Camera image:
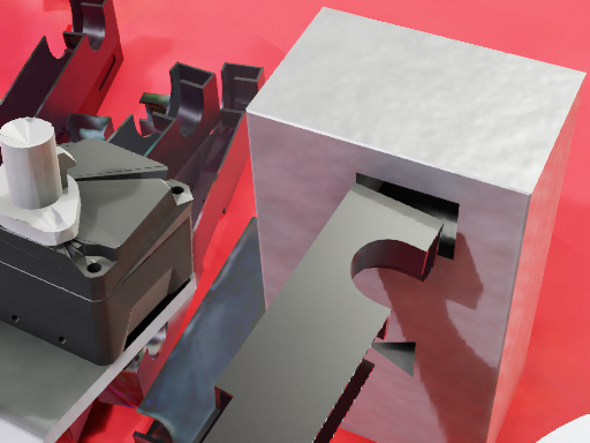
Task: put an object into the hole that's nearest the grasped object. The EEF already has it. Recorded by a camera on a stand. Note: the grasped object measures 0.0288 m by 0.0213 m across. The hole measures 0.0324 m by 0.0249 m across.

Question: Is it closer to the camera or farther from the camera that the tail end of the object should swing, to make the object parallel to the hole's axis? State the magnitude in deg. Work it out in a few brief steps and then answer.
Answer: If it were straight, the object would be seen about 51° from end-on
It's seen about 53° from end-on
Its tail end leans 53 - 51 = 2° farther from the camera, so its leading end points closer to the camera
So: 2 deg closer

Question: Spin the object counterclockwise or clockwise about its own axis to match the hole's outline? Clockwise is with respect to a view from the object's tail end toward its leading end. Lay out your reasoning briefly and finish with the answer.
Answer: Across its leading end, its midline runs from (352, 205) to (439, 243)
Matched to the hole, that would run from (352, 208) to (439, 240)
So it's rolled about 6° clockwise
So: Counterclockwise

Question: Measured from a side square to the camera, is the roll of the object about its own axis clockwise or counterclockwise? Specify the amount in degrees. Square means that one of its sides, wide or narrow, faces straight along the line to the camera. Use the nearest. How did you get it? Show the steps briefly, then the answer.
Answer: Across its leading end, its midline runs from (352, 205) to (439, 243)
Square to the camera, that would run from (354, 198) to (436, 250)
So it's rolled about 14° counterclockwise
So: 14 deg counterclockwise

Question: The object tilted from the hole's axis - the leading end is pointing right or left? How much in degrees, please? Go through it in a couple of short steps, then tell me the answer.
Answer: Leading end at (395, 224)
50 mm back along its center line: (315, 349)
If it were straight, that would be at (325, 350)
The difference has a component of 9.0 px left
At about 3.71 px/mm, that's 9.0 / 3.71 = 2.4 mm
Its tail end leans asin(2.4 / 50) = 3° that way, so its leading end points right
So: 3 deg right
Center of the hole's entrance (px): (405, 216)
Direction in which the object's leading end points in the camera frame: [0.49, -0.68, 0.55]
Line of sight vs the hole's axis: 50 deg
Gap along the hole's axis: 5.3 mm
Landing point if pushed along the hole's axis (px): (401, 212)
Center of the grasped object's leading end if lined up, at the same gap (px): (398, 228)
